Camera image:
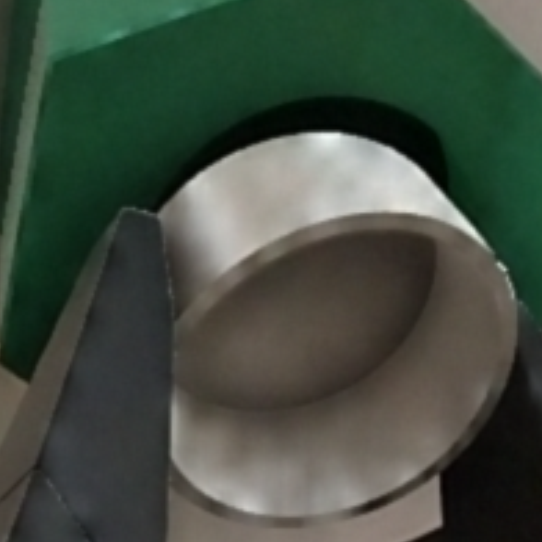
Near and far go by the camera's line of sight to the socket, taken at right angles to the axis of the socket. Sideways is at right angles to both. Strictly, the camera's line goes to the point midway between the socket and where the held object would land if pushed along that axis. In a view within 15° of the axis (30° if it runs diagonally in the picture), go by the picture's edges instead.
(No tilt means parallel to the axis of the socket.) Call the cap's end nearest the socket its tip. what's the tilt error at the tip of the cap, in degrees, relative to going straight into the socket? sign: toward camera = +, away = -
+4°

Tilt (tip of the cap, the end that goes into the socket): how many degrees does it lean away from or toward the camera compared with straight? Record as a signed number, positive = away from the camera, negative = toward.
-4°

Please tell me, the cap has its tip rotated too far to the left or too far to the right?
Too far to the left.

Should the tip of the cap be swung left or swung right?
It should be swung right.

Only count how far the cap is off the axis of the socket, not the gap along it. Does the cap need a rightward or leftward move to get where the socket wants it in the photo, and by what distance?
Rightward, 3.3 mm

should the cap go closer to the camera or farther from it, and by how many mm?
farther from the camera, 1.3 mm

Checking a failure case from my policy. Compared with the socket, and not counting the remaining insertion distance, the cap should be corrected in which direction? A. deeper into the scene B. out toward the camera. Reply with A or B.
A
